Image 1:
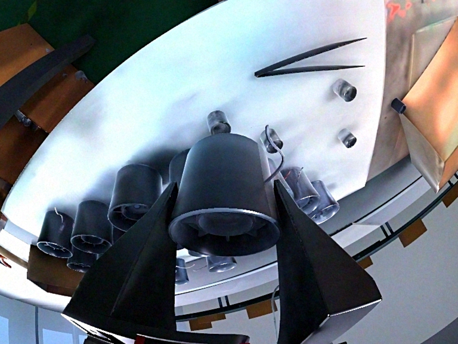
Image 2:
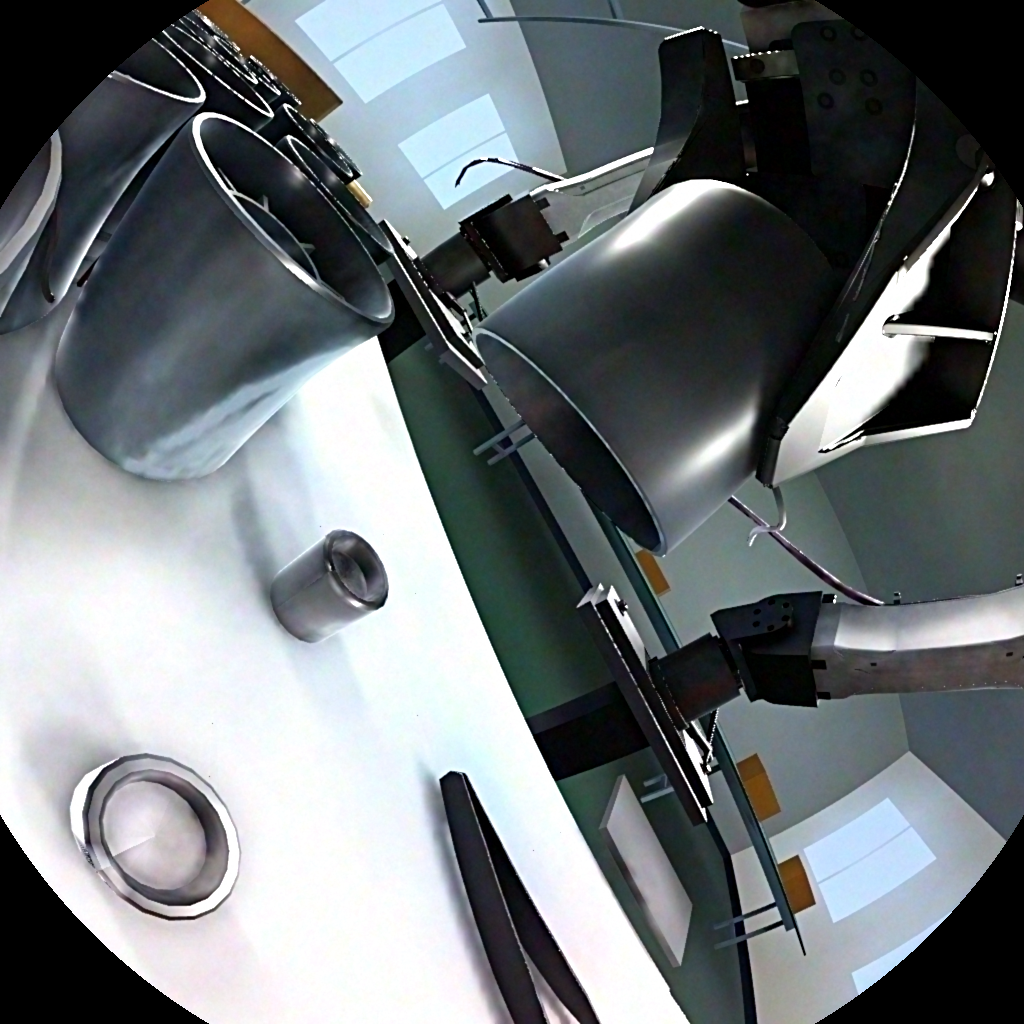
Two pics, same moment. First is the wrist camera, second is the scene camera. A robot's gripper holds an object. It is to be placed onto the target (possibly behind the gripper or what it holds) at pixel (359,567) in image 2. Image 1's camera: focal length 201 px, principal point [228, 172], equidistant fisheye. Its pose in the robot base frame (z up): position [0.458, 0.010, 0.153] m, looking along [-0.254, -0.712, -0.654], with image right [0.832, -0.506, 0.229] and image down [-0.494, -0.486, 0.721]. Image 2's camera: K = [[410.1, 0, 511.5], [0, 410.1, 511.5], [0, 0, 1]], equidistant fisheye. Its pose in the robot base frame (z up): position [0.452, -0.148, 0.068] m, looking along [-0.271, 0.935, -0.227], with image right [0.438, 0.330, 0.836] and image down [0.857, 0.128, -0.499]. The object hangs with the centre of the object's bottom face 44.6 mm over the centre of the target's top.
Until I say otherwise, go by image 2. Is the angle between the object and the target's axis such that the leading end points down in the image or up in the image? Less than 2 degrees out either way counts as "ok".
Down
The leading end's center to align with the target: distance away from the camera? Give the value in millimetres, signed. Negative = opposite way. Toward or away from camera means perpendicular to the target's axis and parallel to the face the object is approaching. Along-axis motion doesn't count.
-7
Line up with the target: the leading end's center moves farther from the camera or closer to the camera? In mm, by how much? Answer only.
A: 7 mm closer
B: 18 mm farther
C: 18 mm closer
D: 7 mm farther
A
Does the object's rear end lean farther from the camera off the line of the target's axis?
Yes
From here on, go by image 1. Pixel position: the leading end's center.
[227, 165]
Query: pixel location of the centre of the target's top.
[220, 131]
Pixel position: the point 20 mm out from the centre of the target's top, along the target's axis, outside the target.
[226, 146]
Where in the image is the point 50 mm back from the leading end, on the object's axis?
[225, 239]
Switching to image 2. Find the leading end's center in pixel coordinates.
[564, 445]
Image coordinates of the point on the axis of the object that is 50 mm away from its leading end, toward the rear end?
[737, 303]
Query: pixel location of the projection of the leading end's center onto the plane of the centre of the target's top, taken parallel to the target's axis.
[378, 561]
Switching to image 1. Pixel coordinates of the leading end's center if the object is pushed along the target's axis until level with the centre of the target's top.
[214, 126]
